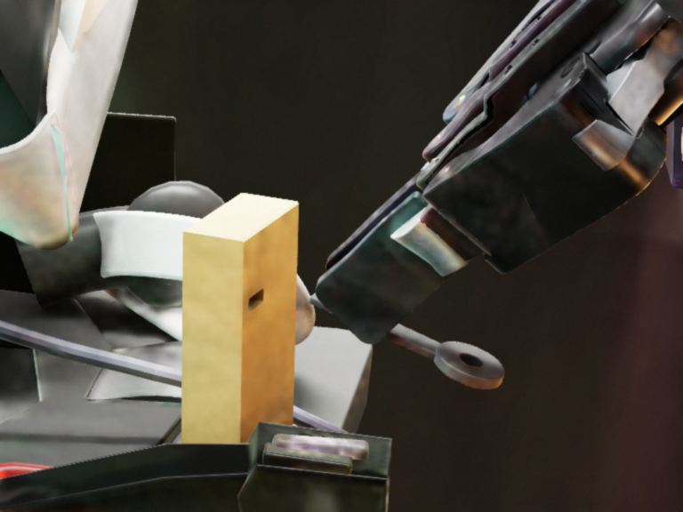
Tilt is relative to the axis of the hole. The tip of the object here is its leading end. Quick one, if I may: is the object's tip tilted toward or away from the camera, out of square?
Toward
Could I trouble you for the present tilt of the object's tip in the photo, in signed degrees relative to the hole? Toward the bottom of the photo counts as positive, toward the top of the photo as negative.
-15°
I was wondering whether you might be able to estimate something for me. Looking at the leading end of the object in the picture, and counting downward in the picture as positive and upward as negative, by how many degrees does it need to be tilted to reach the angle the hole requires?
+15°
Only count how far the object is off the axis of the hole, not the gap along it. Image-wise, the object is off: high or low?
High
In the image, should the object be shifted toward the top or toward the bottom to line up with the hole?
Toward the bottom
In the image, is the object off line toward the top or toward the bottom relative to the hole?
Toward the top
